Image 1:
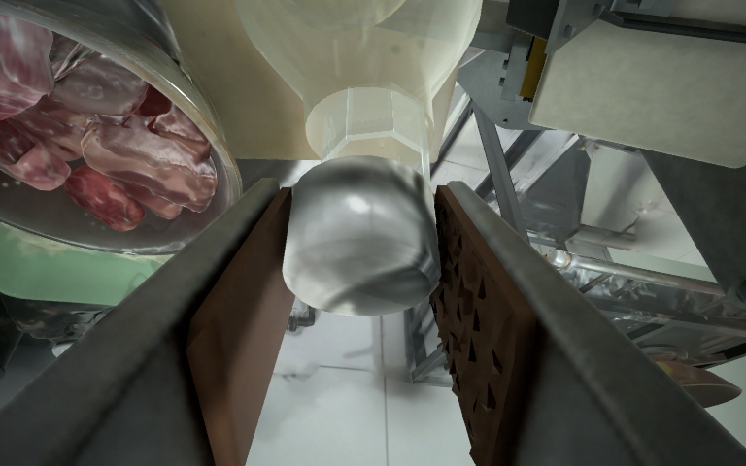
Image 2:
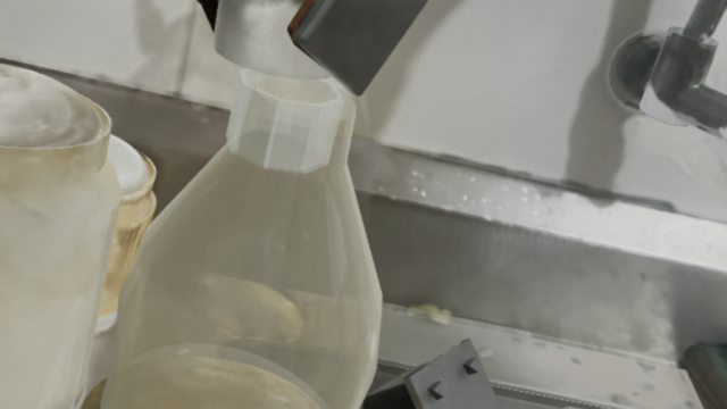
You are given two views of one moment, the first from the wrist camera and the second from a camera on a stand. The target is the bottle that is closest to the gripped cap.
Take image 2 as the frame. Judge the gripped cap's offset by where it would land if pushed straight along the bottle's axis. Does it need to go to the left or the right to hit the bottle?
right
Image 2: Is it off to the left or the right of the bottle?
left
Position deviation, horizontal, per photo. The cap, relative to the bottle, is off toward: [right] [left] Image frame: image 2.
Left
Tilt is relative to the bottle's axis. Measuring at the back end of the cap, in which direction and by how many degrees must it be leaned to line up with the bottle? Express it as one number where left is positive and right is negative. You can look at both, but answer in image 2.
-3°
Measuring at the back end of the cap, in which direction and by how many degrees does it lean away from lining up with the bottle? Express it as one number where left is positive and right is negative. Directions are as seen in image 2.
+3°
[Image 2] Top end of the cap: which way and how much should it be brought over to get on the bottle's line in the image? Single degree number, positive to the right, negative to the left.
3°
